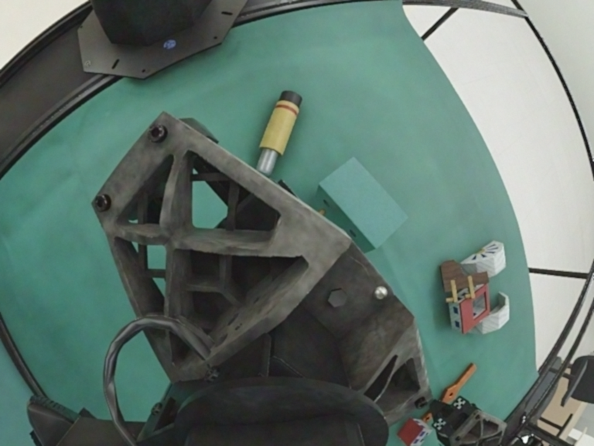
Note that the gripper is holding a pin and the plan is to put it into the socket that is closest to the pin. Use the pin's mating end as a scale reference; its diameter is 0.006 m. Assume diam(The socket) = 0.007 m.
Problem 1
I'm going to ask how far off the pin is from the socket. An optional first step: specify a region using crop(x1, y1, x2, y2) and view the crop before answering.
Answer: crop(280, 150, 380, 250)
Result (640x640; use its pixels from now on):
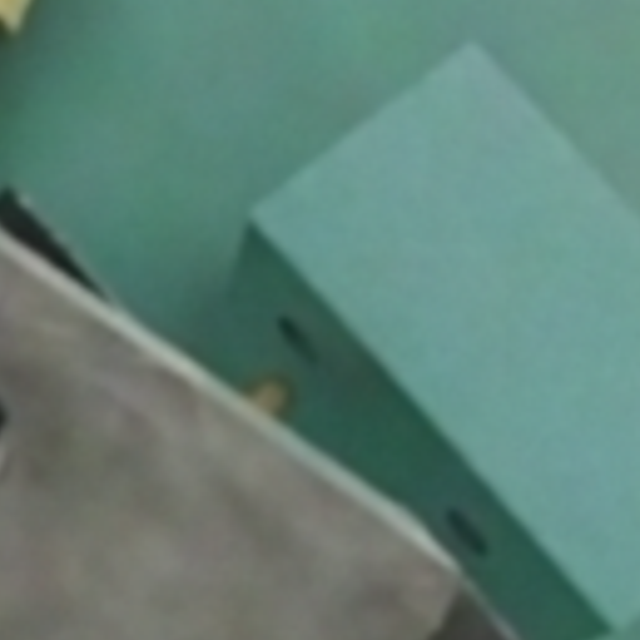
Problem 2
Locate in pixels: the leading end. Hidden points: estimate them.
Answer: (282, 384)
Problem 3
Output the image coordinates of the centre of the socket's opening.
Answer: (298, 340)
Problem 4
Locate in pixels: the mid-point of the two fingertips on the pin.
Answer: (46, 617)
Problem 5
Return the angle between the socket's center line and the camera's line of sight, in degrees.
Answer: 72°
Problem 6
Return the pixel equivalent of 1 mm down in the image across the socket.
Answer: 8.5
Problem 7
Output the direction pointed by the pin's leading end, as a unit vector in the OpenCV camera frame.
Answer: [0.64, -0.64, 0.42]
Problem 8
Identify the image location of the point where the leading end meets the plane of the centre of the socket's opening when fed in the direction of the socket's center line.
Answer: (313, 359)
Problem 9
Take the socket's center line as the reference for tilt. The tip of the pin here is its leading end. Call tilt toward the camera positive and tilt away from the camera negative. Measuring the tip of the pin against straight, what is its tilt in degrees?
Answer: -15°
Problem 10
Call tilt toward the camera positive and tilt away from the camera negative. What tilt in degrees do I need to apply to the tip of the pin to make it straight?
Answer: +15°
